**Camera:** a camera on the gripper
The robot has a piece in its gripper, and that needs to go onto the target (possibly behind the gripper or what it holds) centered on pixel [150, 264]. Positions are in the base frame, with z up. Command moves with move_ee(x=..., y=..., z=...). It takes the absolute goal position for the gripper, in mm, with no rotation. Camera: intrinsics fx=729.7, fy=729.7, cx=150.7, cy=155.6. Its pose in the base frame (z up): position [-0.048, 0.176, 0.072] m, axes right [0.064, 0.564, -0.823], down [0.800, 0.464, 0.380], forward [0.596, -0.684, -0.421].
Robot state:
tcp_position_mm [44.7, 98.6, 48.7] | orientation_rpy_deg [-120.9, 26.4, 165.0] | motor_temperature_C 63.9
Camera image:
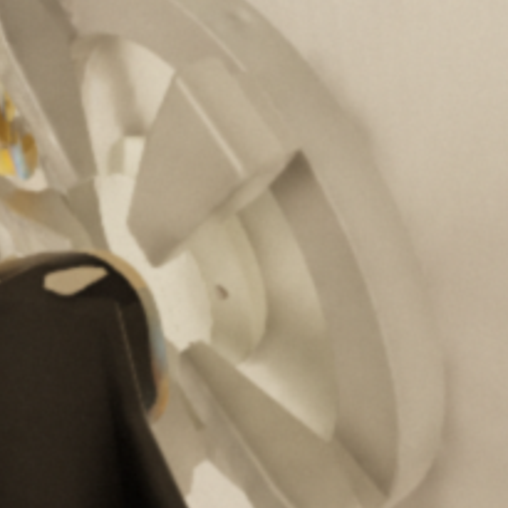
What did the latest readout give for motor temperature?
63.9 C
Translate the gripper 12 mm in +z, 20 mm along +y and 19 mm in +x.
move_ee(x=63.7, y=118.6, z=60.7)
